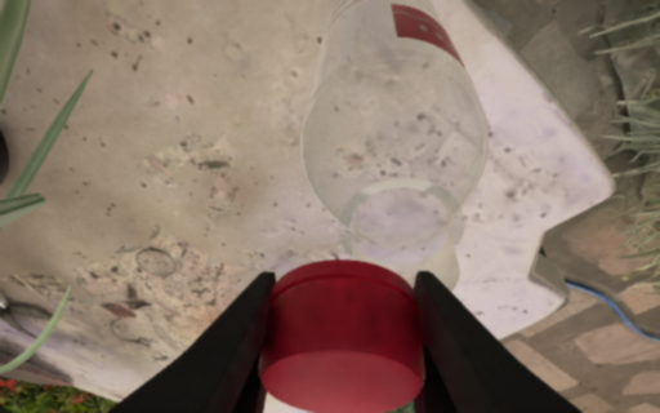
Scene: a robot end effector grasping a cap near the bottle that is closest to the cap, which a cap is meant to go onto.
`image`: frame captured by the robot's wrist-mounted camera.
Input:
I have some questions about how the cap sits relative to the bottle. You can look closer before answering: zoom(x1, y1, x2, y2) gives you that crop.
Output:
zoom(150, 3, 560, 413)
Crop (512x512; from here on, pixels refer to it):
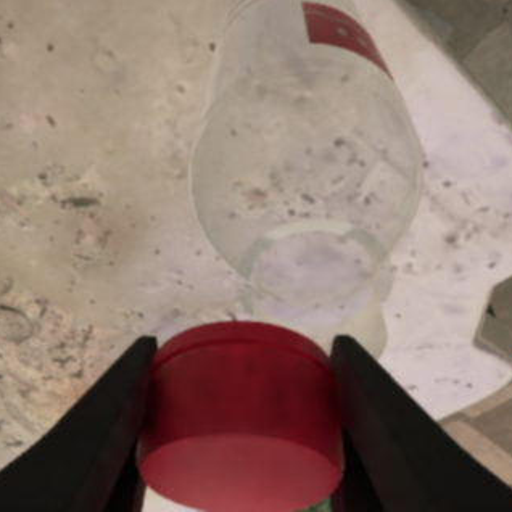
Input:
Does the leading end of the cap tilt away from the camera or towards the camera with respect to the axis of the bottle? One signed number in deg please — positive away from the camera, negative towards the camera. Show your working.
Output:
If it were straight, the cap would be seen about 54° from end-on
It's seen about 58° from end-on
Its tail end leans 58 - 54 = 4° away from the camera, so its leading end points towards the camera
Final answer: -4
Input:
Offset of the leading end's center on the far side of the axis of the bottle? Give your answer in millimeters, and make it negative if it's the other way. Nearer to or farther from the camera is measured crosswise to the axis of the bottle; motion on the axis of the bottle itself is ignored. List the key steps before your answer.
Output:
Leading end at [241, 377], bottle at [319, 342]
Gap along the axis ≈ 9.0 mm
Pushed straight on, it lands at [243, 337]
Its miss has a component of 5.5 px towards the camera
Scale that way ≈ 3.5 px/mm
Offset = 5.5 / 3.5 = 1.6 mm
Final answer: -1.6
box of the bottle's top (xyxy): [252, 294, 387, 382]
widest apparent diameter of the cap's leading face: 183 px
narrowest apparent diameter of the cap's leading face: 101 px
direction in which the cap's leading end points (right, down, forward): [0.05, -0.70, 0.72]
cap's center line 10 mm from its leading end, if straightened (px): [239, 429]
